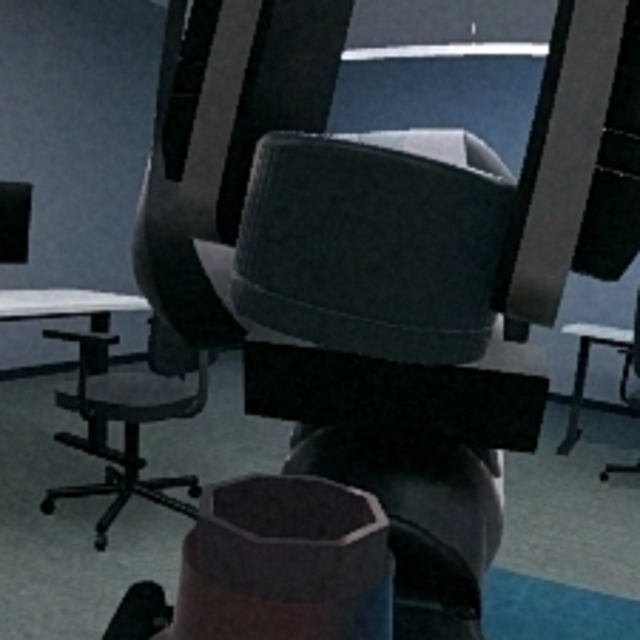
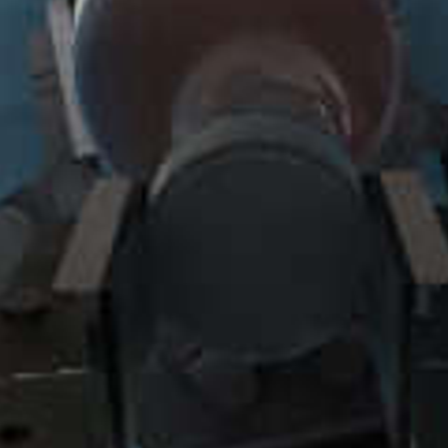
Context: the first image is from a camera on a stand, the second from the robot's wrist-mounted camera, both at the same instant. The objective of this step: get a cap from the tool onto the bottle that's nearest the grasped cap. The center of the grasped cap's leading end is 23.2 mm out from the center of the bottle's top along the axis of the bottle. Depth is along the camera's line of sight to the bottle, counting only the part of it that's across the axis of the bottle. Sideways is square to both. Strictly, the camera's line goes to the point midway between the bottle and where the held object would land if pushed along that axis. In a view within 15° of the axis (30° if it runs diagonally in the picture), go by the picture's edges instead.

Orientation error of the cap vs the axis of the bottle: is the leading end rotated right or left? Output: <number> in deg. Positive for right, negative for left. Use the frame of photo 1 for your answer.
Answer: -6.5
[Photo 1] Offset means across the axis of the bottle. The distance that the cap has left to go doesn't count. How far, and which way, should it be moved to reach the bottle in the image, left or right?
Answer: 6.0 mm left
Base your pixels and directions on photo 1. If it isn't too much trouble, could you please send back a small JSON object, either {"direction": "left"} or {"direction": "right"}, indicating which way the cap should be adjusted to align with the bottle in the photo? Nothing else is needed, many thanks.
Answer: {"direction": "left"}
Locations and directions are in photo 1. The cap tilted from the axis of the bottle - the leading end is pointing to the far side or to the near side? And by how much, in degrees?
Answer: far side, 6.9°
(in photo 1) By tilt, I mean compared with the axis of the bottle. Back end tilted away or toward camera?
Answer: toward
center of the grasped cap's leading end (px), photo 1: (357, 322)
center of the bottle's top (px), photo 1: (290, 504)
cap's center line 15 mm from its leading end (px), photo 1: (386, 192)
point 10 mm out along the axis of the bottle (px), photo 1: (296, 426)
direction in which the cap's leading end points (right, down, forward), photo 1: [-0.20, 0.93, 0.30]
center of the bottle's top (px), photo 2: (277, 153)
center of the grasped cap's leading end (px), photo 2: (258, 210)
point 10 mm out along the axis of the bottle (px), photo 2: (287, 175)
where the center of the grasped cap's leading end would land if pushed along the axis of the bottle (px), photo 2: (237, 156)
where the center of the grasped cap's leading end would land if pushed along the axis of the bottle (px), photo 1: (339, 515)
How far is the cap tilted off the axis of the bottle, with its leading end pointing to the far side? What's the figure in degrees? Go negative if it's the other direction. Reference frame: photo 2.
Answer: 7.0
